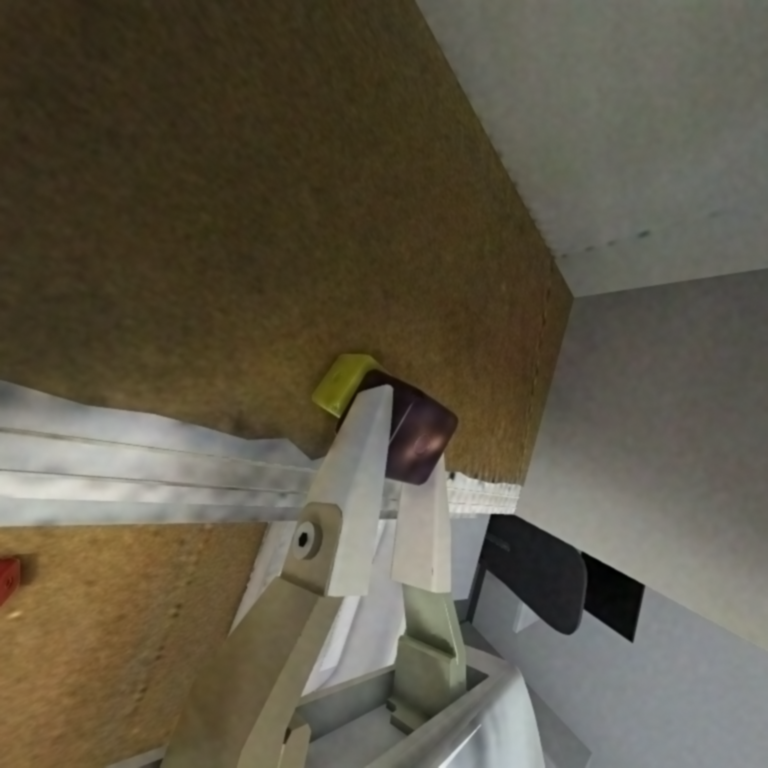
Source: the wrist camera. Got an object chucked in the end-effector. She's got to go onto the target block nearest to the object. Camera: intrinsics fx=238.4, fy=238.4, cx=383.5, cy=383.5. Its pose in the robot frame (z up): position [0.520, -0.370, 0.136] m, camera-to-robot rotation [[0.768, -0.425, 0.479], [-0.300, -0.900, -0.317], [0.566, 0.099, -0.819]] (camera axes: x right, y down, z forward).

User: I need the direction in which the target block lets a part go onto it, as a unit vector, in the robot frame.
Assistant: [0.00, 0.00, -1.00]
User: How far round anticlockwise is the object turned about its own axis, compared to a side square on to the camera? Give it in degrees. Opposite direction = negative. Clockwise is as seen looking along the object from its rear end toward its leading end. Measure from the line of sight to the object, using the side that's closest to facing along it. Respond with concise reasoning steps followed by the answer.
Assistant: Across its leading end, its midline runs from [357, 439] to [391, 380]
Square to the camera, that would run from [354, 438] to [394, 382]
So it's rolled about 7° anticlockwise
=> 7
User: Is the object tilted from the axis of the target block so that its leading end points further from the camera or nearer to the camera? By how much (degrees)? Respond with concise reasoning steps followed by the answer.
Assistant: If it were straight, the object would be seen about 35° from end-on
It's seen about 41° from end-on
Its rear end leans 41 - 35 = 6° further from the camera, so its leading end points nearer to the camera
=> 6° nearer
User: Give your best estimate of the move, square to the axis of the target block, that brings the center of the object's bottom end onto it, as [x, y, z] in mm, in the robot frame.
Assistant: [5.4, 2.9, 0.0]
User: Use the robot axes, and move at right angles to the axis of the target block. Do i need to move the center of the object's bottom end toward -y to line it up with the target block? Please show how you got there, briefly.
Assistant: Move toward the bottom of the picture ≈ -5.8 mm, along [-0.68, -0.74, 0.00]
Move further from the camera ≈ 2.1 mm, along [0.74, -0.68, 0.00]
y: -5.8 × -0.74 + 2.1 × -0.68 = 2.9 mm
=> No
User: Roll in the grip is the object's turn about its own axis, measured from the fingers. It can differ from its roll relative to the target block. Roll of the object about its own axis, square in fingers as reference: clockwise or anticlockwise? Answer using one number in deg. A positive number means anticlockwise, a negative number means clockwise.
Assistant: 8
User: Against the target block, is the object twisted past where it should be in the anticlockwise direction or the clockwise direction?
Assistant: anticlockwise
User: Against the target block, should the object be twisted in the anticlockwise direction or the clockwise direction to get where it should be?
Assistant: clockwise
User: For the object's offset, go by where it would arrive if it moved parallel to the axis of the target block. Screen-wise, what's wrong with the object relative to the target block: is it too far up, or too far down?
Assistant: It's too far down on the screen.
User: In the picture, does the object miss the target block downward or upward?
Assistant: It misses downward in the picture.
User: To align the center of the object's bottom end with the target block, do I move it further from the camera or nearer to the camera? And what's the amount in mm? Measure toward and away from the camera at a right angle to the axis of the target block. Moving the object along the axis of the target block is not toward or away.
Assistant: 2.1 mm further
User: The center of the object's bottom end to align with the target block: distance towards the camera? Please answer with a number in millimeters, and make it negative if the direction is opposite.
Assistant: -2.1
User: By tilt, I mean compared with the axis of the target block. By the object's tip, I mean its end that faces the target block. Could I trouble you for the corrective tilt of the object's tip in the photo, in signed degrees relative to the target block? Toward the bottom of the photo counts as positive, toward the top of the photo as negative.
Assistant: +11°
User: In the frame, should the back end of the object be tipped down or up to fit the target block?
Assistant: up
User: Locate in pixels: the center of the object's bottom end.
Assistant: [374, 410]
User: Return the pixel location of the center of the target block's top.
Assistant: [373, 398]
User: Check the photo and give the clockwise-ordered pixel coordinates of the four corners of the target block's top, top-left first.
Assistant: [369, 354], [407, 389], [378, 439], [332, 408]
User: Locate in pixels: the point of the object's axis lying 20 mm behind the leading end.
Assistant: [398, 427]
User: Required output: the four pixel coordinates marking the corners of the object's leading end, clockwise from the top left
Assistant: [368, 365], [411, 393], [380, 447], [330, 430]
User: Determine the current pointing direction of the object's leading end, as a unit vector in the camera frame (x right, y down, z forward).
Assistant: [-0.56, -0.30, 0.77]
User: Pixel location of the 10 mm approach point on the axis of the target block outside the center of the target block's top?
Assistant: [384, 401]
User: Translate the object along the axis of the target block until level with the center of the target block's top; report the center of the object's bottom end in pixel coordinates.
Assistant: [367, 407]
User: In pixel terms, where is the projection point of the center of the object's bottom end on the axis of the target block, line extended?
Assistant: [381, 400]
